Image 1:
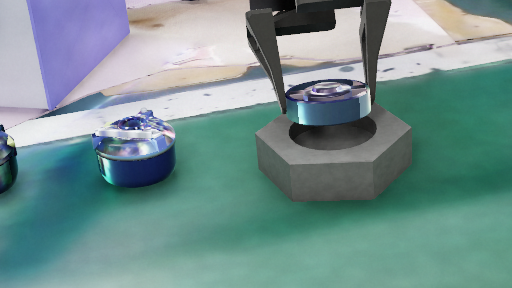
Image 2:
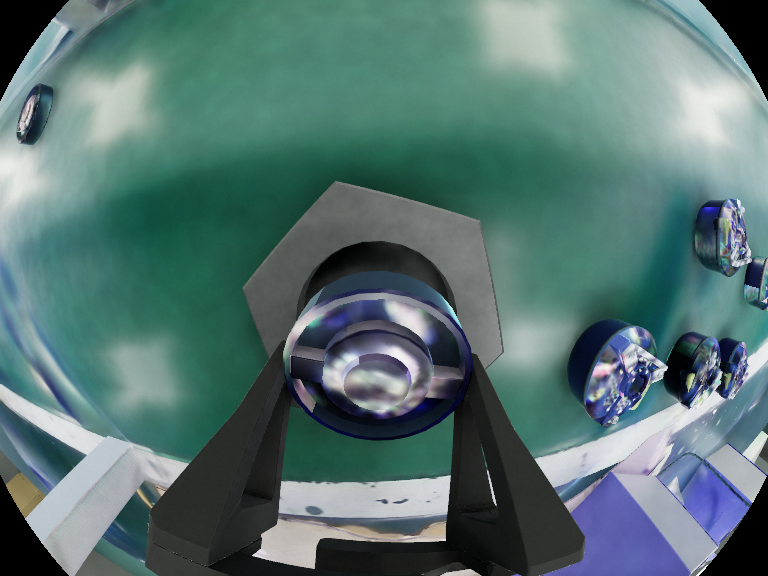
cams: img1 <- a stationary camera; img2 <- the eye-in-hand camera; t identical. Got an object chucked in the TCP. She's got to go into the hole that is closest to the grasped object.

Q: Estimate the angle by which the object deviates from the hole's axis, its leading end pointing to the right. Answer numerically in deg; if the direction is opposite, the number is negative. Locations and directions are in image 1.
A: 1

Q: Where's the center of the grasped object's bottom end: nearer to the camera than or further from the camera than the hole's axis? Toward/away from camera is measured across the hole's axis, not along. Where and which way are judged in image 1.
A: Further

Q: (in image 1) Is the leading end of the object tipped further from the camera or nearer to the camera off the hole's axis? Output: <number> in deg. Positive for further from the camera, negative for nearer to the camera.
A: -9

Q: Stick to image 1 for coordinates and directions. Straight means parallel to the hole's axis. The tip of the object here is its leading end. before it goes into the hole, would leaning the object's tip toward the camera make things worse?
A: yes
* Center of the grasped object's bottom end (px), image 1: [328, 113]
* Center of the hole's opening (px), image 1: [332, 129]
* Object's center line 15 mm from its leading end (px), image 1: [327, 95]
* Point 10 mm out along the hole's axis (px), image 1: [331, 117]
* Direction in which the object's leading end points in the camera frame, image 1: [0.10, 0.94, 0.32]
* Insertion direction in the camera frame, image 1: [0.09, 0.88, 0.46]
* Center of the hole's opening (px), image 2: [376, 324]
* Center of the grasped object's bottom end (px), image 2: [378, 350]
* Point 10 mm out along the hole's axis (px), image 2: [376, 332]
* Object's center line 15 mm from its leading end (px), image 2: [377, 373]
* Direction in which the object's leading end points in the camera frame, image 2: [0.00, -0.36, 0.93]
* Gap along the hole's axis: 0.010 m
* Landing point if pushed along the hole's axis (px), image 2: [378, 340]
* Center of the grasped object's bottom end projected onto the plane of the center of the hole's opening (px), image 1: [329, 125]

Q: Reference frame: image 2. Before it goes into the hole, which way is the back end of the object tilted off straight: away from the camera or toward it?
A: The back end is tilted 9° away from the camera.
